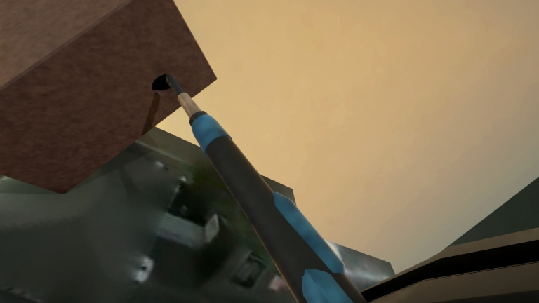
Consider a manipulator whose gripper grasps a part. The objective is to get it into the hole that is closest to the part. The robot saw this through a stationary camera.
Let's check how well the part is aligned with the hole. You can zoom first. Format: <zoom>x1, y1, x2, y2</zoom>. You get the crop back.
<zoom>110, 10, 230, 130</zoom>
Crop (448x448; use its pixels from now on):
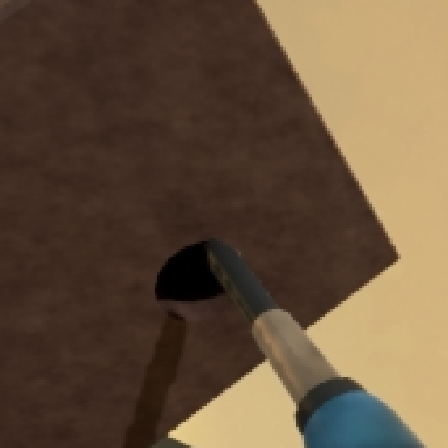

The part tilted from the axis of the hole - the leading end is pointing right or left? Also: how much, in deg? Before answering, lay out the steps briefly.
Leading end at (211, 243)
30 mm back along its center line: (330, 407)
If it were straight, that would be at (342, 402)
The difference has a component of 12.5 px left
At about 9.57 px/mm, that's 12.5 / 9.57 = 1.3 mm
Its back end leans asin(1.3 / 30) = 2° that way, so its leading end points right
Answer: 2° right

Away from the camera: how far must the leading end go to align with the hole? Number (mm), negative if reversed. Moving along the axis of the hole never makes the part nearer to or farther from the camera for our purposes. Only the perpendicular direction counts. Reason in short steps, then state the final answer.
Leading end at (211, 243), hole at (201, 282)
Gap along the axis ≈ 1.7 mm
Pushed straight in, it lands at (205, 235)
Its miss has a component of 35.9 px toward the camera
Scale that way ≈ 6.68 px/mm
Offset = 35.9 / 6.68 = 5.4 mm
Answer: +5.4

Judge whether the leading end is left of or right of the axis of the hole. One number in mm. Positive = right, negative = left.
+3.8

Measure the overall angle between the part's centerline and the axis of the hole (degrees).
3
